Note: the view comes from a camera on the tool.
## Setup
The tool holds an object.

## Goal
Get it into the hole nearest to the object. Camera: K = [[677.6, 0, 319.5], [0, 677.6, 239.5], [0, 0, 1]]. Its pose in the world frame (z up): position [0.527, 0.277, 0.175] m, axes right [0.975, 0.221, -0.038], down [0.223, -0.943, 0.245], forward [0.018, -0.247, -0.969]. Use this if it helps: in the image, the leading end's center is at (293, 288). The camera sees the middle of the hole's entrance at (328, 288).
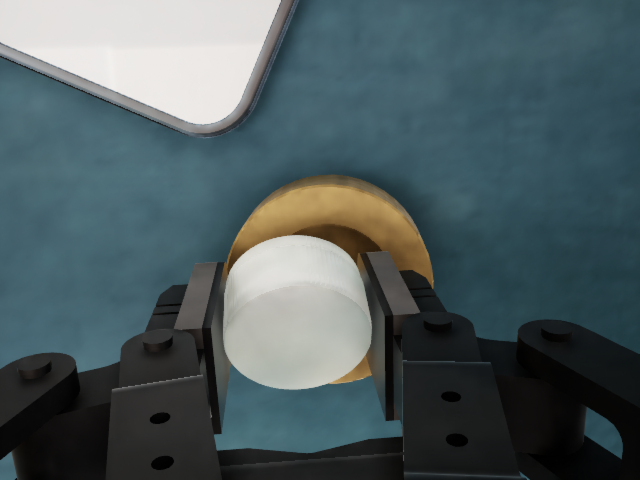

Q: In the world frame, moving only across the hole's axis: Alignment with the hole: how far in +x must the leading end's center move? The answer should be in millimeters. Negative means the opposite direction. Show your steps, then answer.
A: Move right ≈ 8.0 mm, along [1.00, 0.07, 0.00]
Move away from the camera ≈ 3.0 mm, along [0.07, -1.00, 0.00]
x: 8.0 × 1.0 + 3.0 × 0.07 = 8.2 mm
Answer: 8.2

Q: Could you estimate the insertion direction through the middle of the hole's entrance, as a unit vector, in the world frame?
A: [0.00, 0.00, -1.00]

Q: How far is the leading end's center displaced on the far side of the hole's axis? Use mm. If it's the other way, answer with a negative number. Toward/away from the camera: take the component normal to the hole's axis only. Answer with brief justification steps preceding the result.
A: Leading end at (293, 288), hole at (328, 288)
Gap along the axis ≈ 13.1 mm
Pushed straight in, it lands at (297, 271)
Its miss has a component of 11.9 px toward the camera
Scale that way ≈ 3.89 px/mm
Offset = 11.9 / 3.89 = 3.1 mm
Answer: -3.1

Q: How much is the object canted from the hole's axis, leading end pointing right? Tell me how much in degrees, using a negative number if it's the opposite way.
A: -10

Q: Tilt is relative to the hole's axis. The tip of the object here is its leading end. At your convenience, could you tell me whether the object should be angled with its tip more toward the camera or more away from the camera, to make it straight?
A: Away

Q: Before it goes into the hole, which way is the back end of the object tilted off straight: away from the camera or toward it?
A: The back end is tilted 22° away from the camera.

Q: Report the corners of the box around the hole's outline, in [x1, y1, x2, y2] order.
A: [262, 224, 394, 349]

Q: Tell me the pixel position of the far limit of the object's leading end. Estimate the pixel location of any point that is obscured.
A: (282, 336)

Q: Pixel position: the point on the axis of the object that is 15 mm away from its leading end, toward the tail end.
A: (298, 336)

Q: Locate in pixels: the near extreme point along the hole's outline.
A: (338, 225)

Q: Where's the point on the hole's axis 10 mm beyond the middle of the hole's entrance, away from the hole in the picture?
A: (327, 302)

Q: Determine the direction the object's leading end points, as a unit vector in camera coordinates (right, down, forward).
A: [-0.09, -0.61, 0.79]

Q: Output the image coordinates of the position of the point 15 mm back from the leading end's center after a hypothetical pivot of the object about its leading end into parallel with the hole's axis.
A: (288, 311)

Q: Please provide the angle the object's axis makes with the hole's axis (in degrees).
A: 24°
